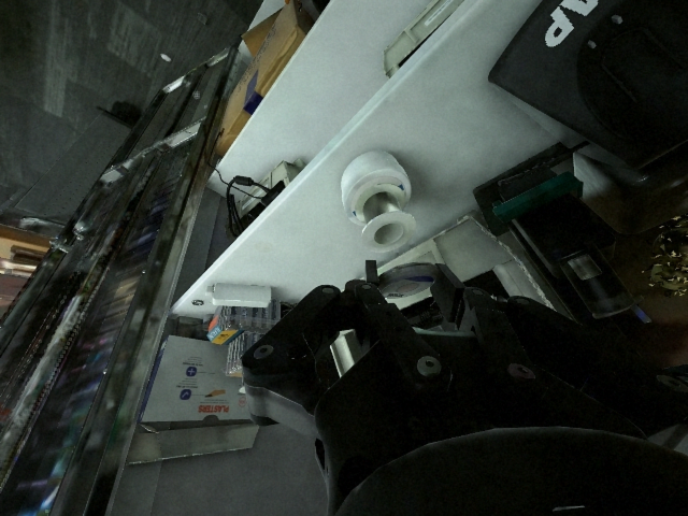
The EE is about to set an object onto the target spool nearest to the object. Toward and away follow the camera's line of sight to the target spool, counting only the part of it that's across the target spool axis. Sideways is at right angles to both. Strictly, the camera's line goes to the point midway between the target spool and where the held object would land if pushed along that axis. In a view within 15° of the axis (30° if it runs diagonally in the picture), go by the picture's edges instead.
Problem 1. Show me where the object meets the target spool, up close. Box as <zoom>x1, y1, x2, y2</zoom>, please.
<zoom>310, 190, 440, 320</zoom>
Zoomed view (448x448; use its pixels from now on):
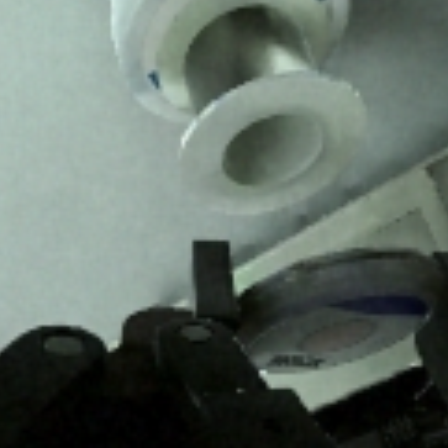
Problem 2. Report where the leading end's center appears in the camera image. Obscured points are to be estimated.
[318, 283]
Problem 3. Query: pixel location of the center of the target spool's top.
[273, 152]
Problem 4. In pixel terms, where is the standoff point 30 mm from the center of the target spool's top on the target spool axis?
[312, 267]
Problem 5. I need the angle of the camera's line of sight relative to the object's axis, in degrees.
68
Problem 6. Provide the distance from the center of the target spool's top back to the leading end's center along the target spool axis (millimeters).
33.8
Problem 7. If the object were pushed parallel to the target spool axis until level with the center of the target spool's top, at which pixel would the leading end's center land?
[274, 153]
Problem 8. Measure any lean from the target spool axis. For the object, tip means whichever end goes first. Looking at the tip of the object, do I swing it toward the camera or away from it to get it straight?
Away
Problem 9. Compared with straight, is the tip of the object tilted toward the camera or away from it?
The tip is tilted 6° toward the camera.
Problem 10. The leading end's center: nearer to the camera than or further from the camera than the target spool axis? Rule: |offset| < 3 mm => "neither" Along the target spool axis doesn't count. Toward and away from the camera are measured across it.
neither
